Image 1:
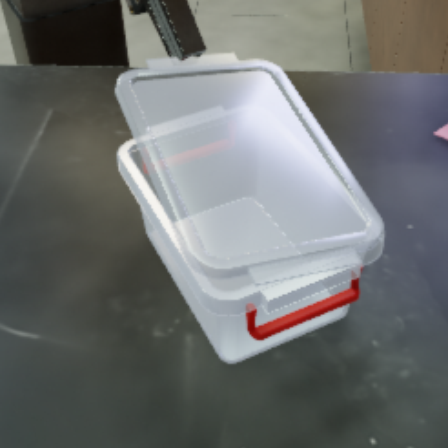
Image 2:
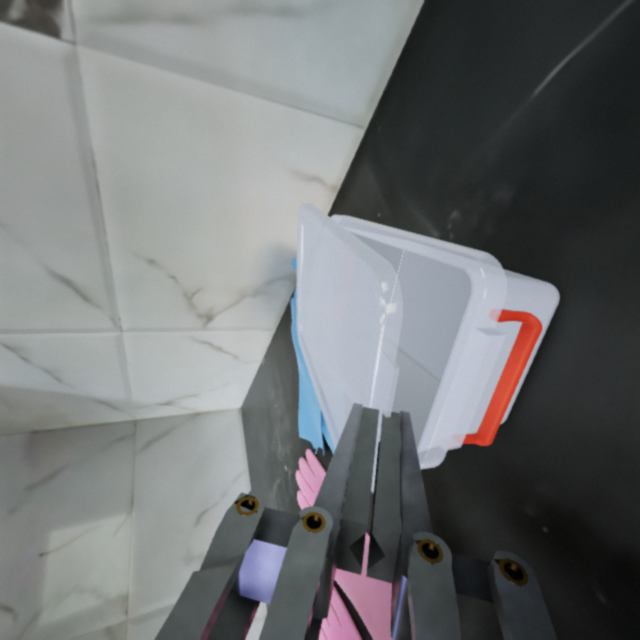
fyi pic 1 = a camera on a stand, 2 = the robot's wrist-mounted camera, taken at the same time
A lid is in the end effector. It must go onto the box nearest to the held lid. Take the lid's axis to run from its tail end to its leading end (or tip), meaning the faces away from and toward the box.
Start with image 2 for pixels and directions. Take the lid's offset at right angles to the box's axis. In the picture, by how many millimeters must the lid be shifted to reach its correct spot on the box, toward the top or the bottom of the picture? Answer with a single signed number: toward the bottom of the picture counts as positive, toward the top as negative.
-2.1 mm
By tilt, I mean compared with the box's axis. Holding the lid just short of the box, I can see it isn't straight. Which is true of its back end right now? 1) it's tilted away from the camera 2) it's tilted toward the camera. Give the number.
1
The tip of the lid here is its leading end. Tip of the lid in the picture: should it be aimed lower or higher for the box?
lower
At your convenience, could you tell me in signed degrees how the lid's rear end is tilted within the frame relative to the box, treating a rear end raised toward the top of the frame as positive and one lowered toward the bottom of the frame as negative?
-4°
